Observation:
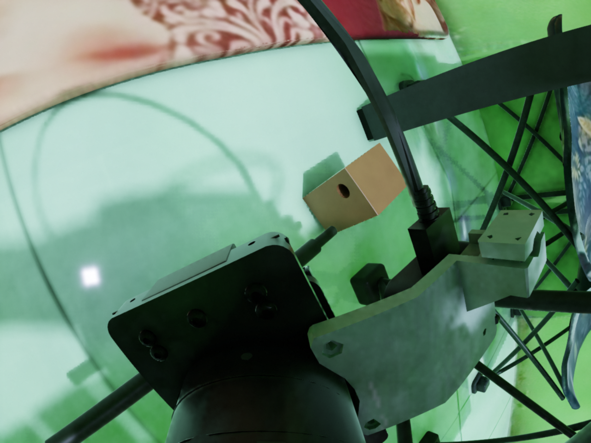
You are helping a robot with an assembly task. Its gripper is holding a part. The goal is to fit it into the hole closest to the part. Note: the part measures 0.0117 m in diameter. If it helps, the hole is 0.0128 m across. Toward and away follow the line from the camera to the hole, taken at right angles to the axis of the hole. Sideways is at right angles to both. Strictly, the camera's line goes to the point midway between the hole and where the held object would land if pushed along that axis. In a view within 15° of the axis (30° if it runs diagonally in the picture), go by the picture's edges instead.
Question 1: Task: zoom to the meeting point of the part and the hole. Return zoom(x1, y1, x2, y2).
zoom(290, 150, 400, 260)
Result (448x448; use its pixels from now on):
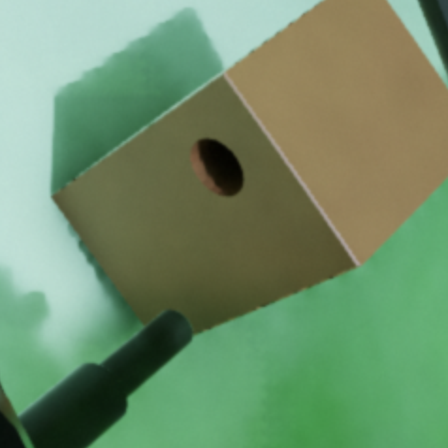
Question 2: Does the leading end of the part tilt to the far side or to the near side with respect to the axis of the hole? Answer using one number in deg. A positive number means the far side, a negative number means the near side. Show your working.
Leading end at (178, 325)
30 mm back along its center line: (76, 412)
If it were straight, that would be at (70, 421)
The difference has a component of 9.0 px to the near side
At about 2.72 px/mm, that's 9.0 / 2.72 = 3.3 mm
Its back end leans asin(3.3 / 30) = 6° that way, so its leading end points to the far side
=> 6
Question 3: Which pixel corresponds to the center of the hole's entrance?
(216, 167)
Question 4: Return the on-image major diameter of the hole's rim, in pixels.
66 px
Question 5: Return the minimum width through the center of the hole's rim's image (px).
43 px
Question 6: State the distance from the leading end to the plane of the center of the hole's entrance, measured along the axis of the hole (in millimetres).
26.3 mm
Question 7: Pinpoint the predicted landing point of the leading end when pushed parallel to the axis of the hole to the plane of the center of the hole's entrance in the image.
(260, 252)
